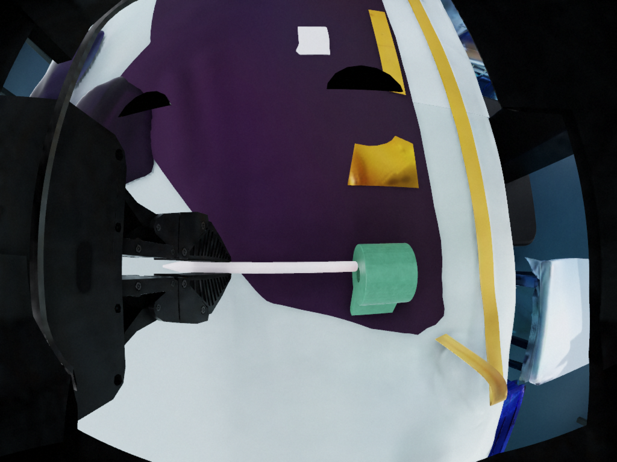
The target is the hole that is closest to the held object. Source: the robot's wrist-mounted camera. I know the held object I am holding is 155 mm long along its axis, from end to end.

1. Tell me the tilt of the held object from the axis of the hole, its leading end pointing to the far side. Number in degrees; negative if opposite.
9

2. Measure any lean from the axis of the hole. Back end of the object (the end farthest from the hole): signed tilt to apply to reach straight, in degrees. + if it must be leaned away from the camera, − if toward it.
9°

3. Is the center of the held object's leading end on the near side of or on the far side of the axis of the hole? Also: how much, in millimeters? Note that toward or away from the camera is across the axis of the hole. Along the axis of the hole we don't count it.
Hard to tell from this view: somewhere between 9.0 mm to the near side and 6.0 mm to the far side. I'd look again from closer, or from another side.
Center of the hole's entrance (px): (358, 274)
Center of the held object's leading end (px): (356, 266)
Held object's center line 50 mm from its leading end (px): (295, 267)
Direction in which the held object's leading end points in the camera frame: [0.98, 0.01, 0.19]
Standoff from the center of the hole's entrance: 1.0 mm
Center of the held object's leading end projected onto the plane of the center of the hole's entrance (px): (357, 266)
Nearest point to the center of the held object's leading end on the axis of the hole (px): (357, 274)
